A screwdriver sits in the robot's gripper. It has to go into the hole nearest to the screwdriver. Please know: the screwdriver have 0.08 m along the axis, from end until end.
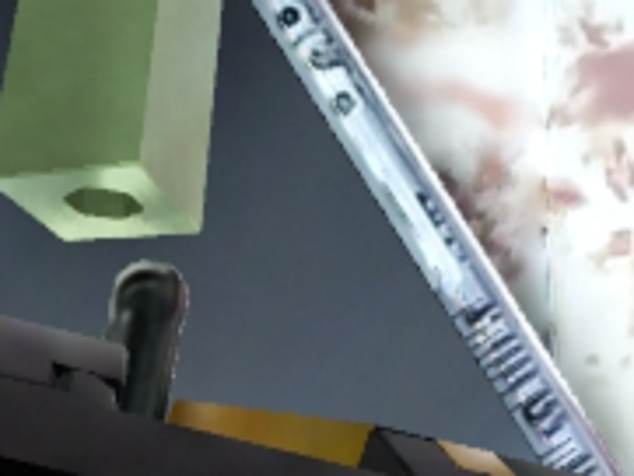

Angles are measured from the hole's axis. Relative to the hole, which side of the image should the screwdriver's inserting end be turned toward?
Left

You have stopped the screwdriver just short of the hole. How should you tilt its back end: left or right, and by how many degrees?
Right, 5°

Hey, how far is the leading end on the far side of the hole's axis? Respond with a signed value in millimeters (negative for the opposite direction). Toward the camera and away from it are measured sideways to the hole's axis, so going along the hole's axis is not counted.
-1.9

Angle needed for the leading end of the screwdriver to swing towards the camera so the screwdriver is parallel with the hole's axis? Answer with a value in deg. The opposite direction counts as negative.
+6
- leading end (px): [155, 270]
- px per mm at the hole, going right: 7.0
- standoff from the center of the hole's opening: 9.6 mm
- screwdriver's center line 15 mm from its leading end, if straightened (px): [144, 378]
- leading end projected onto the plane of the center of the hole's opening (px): [162, 205]
